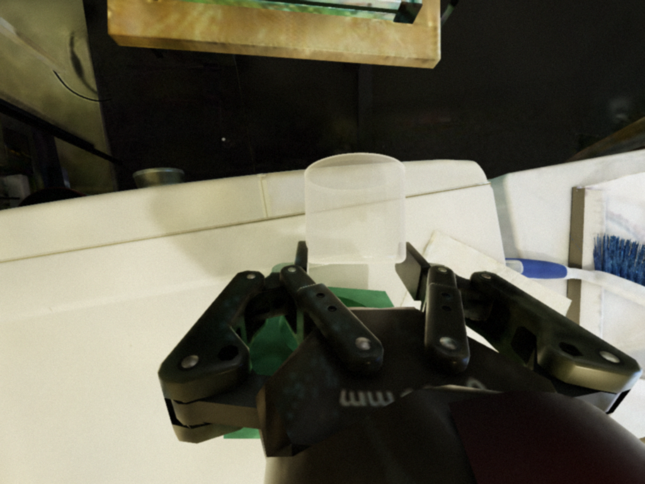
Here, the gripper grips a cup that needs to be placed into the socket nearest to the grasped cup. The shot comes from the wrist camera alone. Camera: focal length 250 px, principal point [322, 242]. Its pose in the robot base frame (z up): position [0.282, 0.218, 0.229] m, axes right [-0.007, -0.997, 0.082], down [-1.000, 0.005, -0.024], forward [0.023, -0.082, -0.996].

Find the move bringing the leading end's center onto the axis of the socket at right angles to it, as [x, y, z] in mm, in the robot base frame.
[-4.9, 9.9, 15.4]

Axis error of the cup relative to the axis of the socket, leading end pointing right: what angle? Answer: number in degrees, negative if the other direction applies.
+11

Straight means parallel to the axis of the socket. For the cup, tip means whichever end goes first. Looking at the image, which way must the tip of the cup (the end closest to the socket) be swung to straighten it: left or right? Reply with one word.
left
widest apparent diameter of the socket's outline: 113 px
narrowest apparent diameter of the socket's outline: 72 px

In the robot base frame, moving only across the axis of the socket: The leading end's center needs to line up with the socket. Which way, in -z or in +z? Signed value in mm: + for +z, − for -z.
+15

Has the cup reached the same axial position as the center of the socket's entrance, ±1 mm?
no
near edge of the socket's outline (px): [325, 367]

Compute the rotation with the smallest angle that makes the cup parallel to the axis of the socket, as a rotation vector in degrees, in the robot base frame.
[-1, -26, -6]

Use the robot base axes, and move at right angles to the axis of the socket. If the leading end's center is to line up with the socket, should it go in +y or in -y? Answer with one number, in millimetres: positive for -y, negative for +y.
-10
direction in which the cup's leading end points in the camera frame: [0.00, 0.99, -0.10]
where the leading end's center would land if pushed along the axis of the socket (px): [346, 310]

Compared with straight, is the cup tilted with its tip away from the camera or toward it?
It's tilted with its tip toward the camera.
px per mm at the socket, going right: 1.6
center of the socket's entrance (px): [334, 324]
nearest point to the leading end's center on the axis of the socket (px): [343, 273]
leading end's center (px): [354, 263]

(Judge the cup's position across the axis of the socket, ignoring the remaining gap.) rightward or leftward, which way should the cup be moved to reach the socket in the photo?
leftward

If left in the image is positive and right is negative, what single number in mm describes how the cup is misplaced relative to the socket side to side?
-6 mm
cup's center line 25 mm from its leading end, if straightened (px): [362, 225]
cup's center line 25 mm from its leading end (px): [354, 224]

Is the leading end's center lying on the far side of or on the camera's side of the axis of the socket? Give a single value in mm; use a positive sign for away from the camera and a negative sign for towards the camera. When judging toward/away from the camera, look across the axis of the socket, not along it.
+18

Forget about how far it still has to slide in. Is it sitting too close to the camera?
No
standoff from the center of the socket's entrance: 35 mm
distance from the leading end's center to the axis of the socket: 19 mm
